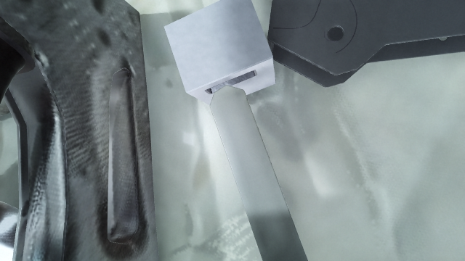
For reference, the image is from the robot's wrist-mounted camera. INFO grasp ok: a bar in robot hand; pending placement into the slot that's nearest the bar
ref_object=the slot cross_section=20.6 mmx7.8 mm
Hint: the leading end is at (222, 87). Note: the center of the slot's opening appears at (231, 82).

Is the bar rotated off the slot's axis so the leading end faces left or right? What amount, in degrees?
0°
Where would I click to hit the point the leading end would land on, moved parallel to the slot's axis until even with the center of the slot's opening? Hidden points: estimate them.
(220, 83)
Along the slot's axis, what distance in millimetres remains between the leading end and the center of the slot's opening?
1.7 mm
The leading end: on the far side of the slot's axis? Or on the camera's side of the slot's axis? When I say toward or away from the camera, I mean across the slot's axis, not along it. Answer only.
camera's side
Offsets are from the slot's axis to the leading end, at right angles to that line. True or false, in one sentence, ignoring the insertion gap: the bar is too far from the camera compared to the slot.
False, it is not too far from the camera.
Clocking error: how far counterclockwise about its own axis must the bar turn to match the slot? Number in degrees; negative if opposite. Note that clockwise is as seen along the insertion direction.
1
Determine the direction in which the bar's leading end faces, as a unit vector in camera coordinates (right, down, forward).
[-0.32, -0.93, 0.15]
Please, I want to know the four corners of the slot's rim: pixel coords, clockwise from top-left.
(205, 89), (253, 70), (255, 75), (211, 93)
